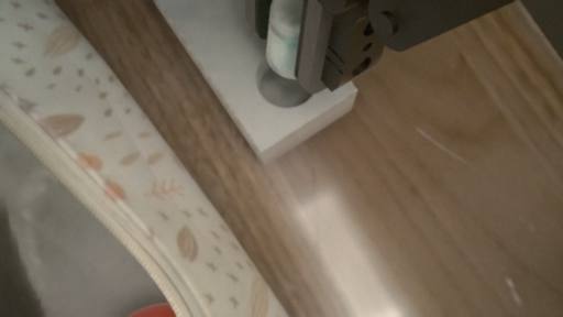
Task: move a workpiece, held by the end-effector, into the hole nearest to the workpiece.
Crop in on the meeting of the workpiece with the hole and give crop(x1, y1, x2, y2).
crop(220, 0, 380, 160)
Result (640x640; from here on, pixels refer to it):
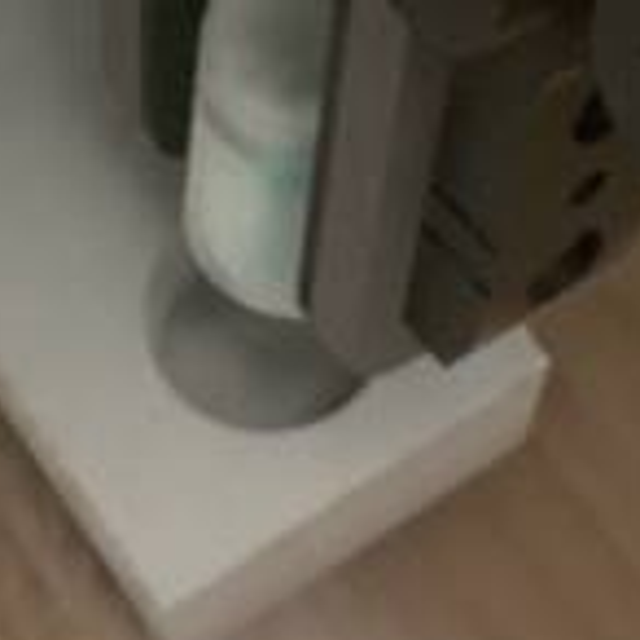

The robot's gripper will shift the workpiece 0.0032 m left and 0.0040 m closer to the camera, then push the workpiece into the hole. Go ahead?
No. Swing the workpiece's rear end 3 degrees left and 16 degrees closer to the camera, pivoting on its leading end. Then make that move, and push it straight in.

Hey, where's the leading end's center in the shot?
(307, 218)

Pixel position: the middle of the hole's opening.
(267, 311)

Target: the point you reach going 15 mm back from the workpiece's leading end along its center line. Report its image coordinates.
(317, 80)

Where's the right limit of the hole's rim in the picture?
(392, 309)

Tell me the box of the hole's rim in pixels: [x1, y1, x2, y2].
[142, 194, 392, 432]

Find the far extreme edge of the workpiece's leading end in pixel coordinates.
(303, 122)

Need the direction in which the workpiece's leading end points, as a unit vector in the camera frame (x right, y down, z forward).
[-0.02, 0.47, 0.88]

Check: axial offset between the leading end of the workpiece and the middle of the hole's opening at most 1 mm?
No

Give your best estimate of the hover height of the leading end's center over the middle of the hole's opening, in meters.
0.0088 m

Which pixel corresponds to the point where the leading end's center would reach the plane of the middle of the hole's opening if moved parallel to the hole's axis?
(306, 262)
